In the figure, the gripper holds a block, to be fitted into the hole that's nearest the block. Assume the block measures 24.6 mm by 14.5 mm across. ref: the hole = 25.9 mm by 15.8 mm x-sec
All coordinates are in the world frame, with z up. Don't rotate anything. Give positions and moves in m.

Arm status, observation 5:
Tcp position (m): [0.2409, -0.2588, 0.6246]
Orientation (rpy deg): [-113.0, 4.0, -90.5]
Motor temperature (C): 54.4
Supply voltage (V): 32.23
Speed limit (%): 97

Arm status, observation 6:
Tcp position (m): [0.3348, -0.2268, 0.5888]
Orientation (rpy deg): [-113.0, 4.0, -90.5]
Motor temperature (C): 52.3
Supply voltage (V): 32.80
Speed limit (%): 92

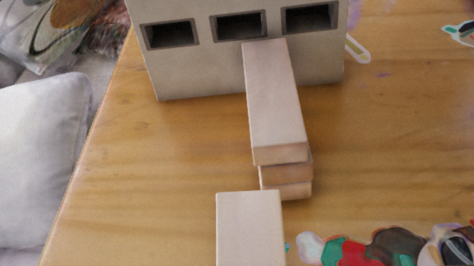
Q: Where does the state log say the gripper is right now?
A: [0.3348, -0.2268, 0.5888]
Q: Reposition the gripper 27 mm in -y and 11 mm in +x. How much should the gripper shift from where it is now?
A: [0.0110, -0.0270, 0.0000]
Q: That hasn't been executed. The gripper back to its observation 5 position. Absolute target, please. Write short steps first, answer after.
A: Now at [0.3348, -0.2268, 0.5888]
Move by [-0.0939, -0.0320, 0.0358]
x: 0.3348 - 0.0939 = 0.2409
y: -0.2268 - 0.0320 = -0.2588
z: 0.5888 + 0.0358 = 0.6246
=> [0.2409, -0.2588, 0.6246]
